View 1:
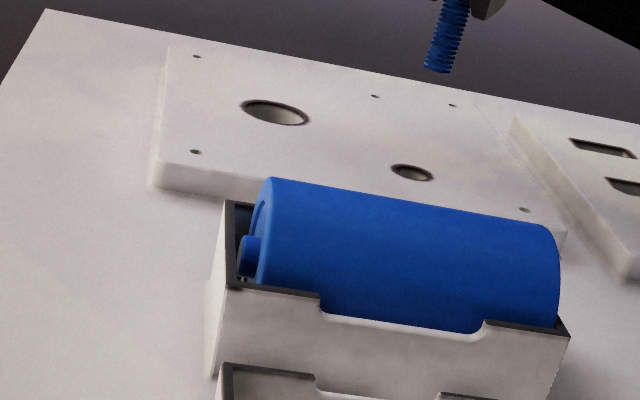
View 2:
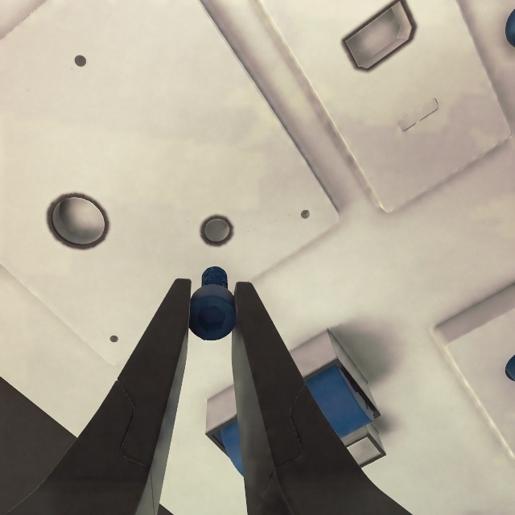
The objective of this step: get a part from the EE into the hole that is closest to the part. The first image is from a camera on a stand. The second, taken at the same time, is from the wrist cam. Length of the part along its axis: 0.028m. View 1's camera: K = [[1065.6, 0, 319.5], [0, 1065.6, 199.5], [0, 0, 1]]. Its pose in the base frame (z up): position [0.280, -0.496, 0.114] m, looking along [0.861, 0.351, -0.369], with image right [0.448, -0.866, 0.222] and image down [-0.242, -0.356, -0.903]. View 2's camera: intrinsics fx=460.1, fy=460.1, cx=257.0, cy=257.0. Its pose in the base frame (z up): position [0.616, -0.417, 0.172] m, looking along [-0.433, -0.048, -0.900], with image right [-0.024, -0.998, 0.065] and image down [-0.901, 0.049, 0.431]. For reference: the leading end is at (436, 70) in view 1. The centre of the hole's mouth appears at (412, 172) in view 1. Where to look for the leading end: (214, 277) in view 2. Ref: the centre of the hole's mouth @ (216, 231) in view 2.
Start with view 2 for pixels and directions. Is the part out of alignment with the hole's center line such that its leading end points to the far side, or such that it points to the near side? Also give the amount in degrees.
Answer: 6.8 degrees to the far side
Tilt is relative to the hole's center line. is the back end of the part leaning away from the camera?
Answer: no
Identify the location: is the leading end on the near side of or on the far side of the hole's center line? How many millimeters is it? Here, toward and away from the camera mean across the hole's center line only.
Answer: 2.9 mm to the far side
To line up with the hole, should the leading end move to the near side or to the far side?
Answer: Near side
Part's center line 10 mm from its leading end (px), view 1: (447, 34)
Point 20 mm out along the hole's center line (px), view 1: (430, 106)
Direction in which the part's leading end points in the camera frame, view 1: [-0.28, 0.92, 0.27]
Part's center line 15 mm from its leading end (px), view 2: (213, 297)
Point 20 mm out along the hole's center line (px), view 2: (215, 254)
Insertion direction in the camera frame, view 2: [-0.06, -0.43, 0.90]
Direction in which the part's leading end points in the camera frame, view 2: [-0.07, -0.32, 0.94]
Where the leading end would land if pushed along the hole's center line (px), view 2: (216, 238)
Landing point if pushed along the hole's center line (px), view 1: (407, 174)
